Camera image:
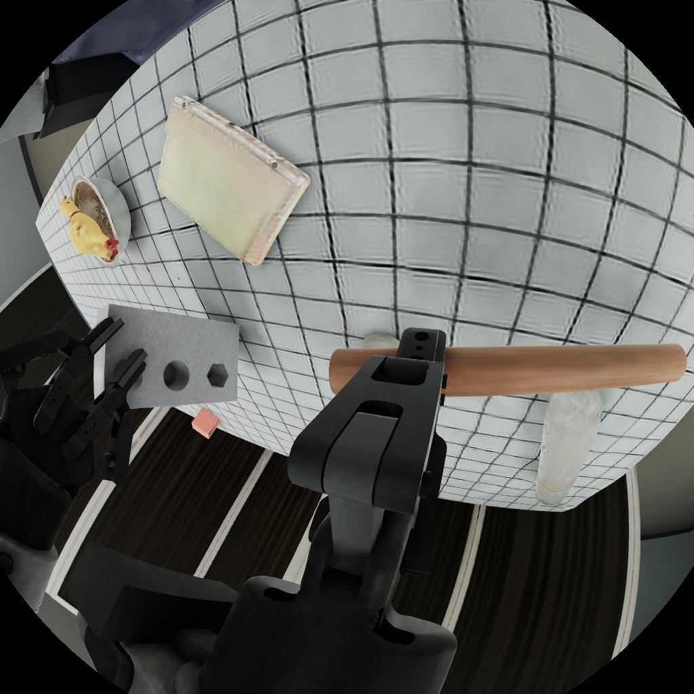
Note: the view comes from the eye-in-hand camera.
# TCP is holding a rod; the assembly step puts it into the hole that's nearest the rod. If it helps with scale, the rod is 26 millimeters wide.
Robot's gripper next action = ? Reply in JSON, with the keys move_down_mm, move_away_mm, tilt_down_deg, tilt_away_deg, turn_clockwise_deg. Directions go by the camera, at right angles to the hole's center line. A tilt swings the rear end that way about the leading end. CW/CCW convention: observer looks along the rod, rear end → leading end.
{"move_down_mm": 12.5, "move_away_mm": -2.0, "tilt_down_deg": 2, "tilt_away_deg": -15, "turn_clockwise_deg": 0}
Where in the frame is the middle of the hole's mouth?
(176, 375)
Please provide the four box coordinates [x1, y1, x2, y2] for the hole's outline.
[163, 360, 189, 391]
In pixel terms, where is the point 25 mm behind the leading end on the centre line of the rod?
(380, 372)
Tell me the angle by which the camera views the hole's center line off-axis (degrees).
27
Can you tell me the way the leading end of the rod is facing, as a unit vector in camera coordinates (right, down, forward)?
[-0.97, 0.01, 0.24]
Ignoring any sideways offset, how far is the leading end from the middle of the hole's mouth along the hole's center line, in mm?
179 mm
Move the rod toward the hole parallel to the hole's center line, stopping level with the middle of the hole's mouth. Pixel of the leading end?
(179, 363)
